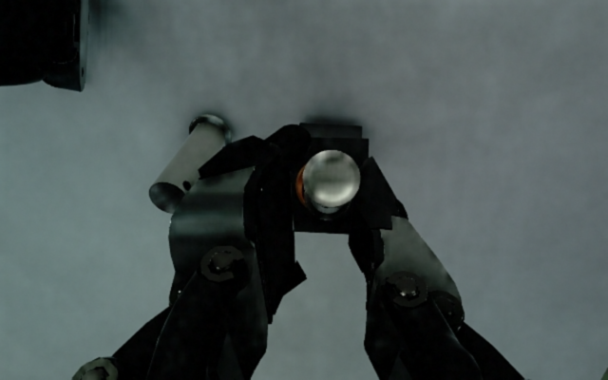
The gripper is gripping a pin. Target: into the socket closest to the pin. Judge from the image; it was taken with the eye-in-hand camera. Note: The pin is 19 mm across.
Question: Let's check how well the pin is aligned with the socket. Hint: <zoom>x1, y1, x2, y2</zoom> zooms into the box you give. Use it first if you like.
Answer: <zoom>260, 130, 390, 260</zoom>
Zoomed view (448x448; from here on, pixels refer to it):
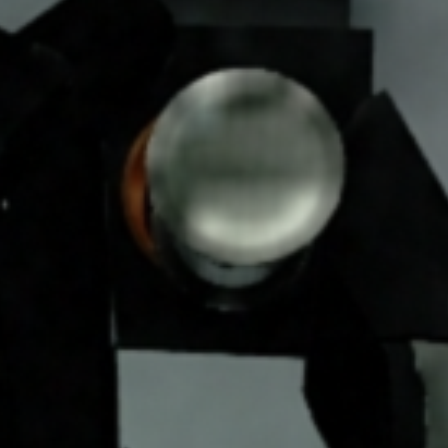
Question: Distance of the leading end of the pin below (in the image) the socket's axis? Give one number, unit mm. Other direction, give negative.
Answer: 4.8
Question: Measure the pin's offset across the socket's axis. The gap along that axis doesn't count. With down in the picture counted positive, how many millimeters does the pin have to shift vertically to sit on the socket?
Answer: -4.8 mm
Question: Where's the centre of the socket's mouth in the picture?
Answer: (218, 190)
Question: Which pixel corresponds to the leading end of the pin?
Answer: (232, 228)
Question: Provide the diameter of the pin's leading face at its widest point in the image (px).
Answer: 164
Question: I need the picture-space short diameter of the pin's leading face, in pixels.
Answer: 162
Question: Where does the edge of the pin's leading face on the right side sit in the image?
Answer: (315, 228)
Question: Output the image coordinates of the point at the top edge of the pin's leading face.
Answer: (232, 147)
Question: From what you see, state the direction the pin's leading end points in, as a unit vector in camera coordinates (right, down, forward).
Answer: [0.05, 0.09, 1.00]
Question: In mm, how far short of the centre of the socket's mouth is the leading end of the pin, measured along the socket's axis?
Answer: Can't tell exactly when looking along the axis: about 0 to 12 mm. A look from the side would help.
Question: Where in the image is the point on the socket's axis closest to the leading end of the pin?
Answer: (218, 187)
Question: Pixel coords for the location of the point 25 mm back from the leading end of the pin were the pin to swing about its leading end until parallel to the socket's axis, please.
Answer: (231, 210)
